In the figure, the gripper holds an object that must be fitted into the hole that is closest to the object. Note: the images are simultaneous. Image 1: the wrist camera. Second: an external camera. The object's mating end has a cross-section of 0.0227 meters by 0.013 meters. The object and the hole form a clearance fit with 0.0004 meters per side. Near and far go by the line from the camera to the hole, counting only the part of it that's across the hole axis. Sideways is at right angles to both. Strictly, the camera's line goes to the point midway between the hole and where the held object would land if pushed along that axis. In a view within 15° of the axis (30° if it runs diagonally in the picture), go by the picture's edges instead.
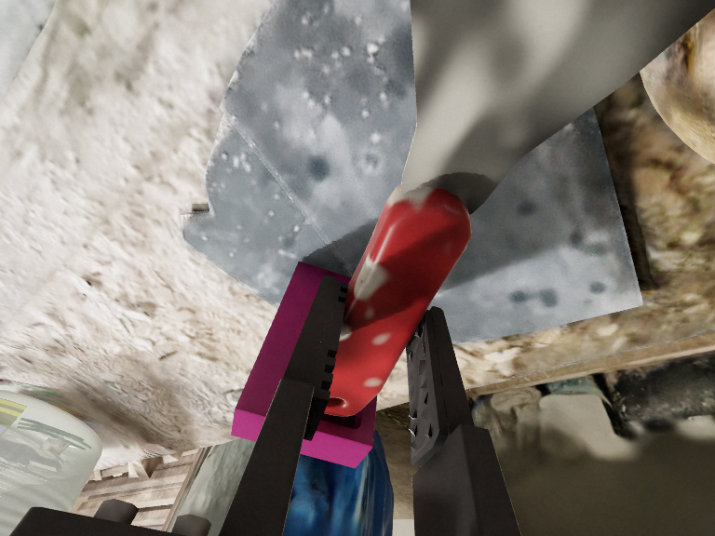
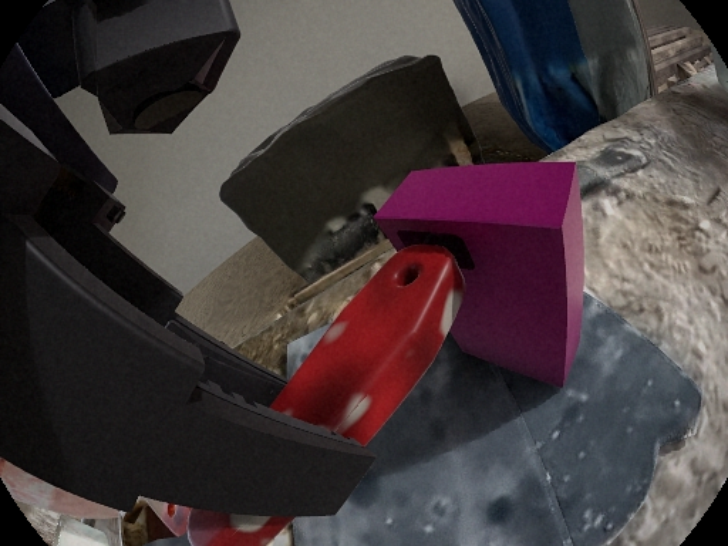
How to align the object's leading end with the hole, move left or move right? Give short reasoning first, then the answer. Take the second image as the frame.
Leading end at (438, 257), hole at (434, 249)
Gap along the axis ≈ 2.3 mm
Pushed straight in, it lands at (442, 251)
Its miss has a component of 8.1 px right
Scale that way ≈ 3.54 px/mm
Offset = 8.1 / 3.54 = 2.3 mm
Answer: left
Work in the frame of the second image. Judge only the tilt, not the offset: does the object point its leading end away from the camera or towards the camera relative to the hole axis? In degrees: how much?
3° away
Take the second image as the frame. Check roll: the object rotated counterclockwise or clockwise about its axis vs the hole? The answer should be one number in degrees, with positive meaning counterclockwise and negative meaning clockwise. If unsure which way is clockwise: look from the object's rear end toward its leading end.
3
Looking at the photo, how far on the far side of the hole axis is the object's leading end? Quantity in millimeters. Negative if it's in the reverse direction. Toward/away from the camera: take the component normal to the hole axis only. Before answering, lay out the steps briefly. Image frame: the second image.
The second image: leading end at (438, 257), hole at (434, 249)
The first image: leading end at (330, 400), hole at (335, 406)
Let g be the gap along the axis, d the offset away from the second image's camera, and s the offset to the right in the second image
s ≈ 2.3 mm
In the second image it looks 1.3 mm out along the axis: 0.86 g + 0.51 d - 0.01 s = 1.3
In the first image it looks 1.0 mm out along the axis: 0.49 g + 0.78 d + 0.38 s = 1.0
Solving: g = 2.3 mm, d = -1.3 mm
Answer: -1.3
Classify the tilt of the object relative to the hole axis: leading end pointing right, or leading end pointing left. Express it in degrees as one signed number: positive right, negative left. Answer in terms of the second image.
2
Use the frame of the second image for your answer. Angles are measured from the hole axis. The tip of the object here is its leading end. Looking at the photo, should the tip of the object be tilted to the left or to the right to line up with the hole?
To the left.
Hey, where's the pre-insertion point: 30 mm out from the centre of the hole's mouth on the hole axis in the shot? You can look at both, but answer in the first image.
(356, 367)
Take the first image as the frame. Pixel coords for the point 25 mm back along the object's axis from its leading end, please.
(346, 371)
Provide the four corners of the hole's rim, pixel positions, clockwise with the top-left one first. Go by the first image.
(311, 383), (364, 398), (360, 430), (303, 414)
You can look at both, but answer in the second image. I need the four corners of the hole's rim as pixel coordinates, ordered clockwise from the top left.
(393, 229), (461, 234), (477, 271), (413, 260)
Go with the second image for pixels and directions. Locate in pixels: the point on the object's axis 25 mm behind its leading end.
(387, 330)
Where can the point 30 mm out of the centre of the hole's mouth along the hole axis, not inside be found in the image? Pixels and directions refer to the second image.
(375, 337)
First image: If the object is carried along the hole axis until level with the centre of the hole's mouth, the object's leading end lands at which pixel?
(329, 403)
